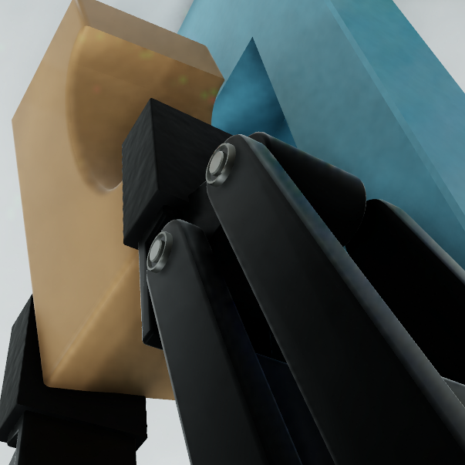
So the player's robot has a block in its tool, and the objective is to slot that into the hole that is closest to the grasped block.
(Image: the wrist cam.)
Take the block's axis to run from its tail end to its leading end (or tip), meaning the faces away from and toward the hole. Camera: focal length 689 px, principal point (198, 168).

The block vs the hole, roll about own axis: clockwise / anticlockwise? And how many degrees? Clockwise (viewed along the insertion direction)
Anticlockwise, 2°
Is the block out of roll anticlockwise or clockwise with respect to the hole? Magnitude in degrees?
Anticlockwise, 2°
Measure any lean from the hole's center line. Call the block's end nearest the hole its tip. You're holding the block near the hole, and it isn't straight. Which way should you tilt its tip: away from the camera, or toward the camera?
toward
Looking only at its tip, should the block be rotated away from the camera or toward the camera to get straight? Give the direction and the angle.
Toward the camera, 9°
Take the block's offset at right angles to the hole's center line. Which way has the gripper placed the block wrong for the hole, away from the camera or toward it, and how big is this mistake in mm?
Toward the camera, 4 mm.
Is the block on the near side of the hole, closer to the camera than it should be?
Yes
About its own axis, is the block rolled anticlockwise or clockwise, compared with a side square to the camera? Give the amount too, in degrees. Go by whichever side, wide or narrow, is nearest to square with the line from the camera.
Clockwise, 35°
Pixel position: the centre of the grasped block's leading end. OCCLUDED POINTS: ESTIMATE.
(213, 203)
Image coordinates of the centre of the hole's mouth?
(245, 186)
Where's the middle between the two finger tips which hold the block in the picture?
(132, 250)
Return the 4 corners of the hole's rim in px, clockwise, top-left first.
(252, 36), (339, 252), (236, 377), (188, 146)
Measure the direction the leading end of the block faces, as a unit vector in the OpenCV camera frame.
[0.82, 0.24, 0.52]
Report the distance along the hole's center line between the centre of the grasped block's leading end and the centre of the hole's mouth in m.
0.007 m
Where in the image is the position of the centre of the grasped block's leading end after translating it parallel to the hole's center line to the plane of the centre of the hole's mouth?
(248, 212)
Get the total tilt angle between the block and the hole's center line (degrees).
9°
